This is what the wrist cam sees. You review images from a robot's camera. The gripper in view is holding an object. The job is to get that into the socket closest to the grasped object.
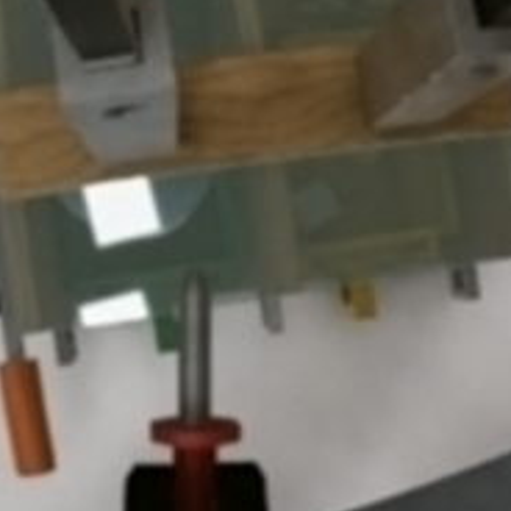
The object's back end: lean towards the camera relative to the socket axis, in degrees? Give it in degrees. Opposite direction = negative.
1
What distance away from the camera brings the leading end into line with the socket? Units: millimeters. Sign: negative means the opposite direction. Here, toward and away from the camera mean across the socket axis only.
2.6
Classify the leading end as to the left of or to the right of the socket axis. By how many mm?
8.6 mm right
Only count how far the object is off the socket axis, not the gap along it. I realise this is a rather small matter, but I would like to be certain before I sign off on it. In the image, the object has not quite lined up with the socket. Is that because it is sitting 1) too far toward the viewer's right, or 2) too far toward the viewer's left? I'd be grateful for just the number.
1
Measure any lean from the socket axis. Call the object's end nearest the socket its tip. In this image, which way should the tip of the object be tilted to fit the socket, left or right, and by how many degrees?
Left, 9 degrees
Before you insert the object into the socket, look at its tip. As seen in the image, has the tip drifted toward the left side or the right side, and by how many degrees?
The right side, 9 degrees
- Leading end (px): [194, 269]
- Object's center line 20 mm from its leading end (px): [194, 383]
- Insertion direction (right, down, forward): [-0.15, -0.99, -0.01]
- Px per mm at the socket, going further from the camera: 1.3
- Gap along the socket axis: 30.1 mm
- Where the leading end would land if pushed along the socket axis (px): [169, 101]
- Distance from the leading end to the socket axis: 8.9 mm
